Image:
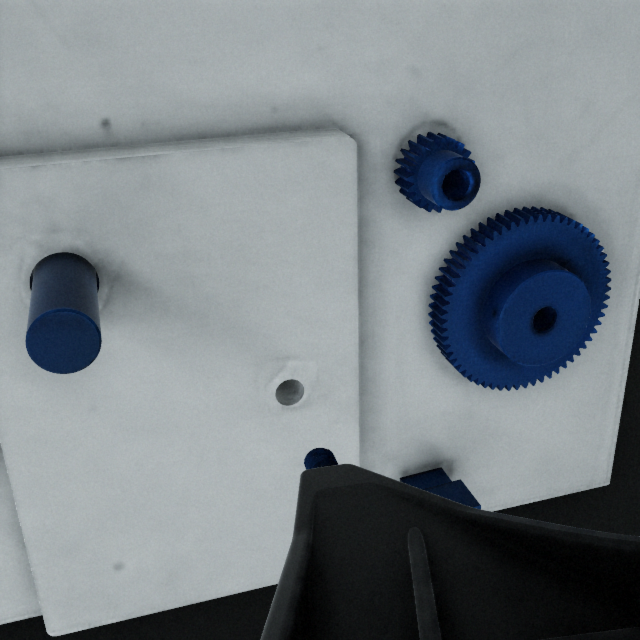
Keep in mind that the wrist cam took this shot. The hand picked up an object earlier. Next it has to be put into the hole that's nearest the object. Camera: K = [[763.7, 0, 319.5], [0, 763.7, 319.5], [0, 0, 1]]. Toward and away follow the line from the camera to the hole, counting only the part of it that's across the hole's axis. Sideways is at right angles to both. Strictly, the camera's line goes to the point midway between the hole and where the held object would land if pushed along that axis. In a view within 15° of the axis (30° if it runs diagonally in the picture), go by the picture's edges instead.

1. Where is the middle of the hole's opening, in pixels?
(290, 392)

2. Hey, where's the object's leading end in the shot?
(319, 460)

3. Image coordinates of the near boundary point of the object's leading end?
(313, 448)

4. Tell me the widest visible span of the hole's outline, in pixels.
29

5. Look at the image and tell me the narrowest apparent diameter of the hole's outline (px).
24

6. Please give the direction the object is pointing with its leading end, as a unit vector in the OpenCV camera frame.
[-0.20, -0.29, 0.94]

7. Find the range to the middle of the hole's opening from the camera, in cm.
23.4 cm

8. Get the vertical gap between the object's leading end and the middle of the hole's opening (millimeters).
38.7

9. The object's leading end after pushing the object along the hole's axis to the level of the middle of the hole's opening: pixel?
(283, 389)

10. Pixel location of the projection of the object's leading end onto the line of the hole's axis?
(327, 463)

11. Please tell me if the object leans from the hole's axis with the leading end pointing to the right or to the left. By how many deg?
2° right

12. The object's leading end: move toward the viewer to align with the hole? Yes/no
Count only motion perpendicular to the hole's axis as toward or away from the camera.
no

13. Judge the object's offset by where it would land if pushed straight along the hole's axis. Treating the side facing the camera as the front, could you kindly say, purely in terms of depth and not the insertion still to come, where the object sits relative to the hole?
In front of it

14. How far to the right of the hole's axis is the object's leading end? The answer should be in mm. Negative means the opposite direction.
-1.4

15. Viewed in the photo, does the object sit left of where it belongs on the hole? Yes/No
Yes

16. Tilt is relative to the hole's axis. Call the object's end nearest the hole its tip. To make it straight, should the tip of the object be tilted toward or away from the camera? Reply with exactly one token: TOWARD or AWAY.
TOWARD

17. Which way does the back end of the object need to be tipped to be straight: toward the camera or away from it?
The back end needs to be tipped away from the camera.
